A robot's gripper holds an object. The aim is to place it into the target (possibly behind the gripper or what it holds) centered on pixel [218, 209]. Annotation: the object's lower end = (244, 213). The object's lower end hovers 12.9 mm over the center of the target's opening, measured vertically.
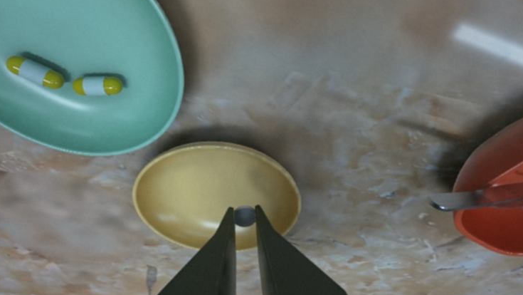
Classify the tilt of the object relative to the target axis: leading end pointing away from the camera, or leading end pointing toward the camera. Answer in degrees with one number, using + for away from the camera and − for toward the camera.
13.0
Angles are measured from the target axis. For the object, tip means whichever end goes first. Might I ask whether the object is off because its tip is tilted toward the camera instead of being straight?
No
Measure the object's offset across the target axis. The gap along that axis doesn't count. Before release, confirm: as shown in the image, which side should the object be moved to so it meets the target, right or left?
Left
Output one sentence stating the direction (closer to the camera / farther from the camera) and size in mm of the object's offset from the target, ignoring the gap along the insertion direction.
The object is 14.7 mm closer to the camera.
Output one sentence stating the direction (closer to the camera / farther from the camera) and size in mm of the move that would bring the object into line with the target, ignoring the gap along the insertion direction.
Move it 14.7 mm farther from the camera.
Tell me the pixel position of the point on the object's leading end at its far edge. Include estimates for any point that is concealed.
(243, 222)
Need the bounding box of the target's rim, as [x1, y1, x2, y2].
[136, 149, 297, 251]
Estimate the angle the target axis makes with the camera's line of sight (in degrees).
52.2°
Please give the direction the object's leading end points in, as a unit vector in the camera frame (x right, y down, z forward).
[-0.09, -0.47, 0.88]
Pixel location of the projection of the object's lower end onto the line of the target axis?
(216, 227)
